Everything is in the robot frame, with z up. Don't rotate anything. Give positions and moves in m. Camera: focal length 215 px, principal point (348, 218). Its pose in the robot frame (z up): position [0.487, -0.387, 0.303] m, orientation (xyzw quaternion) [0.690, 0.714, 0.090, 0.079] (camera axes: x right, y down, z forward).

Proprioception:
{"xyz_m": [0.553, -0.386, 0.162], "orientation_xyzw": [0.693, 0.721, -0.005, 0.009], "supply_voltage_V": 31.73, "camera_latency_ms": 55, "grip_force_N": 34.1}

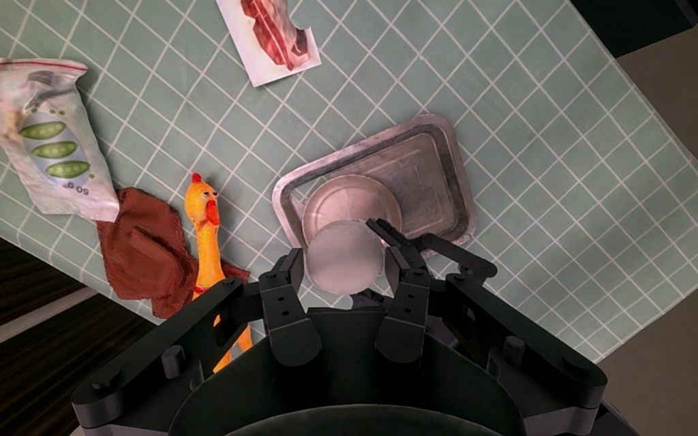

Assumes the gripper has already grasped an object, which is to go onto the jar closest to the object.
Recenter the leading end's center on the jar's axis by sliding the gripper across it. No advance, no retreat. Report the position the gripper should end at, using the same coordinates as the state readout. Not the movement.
[0.562, -0.378, 0.162]
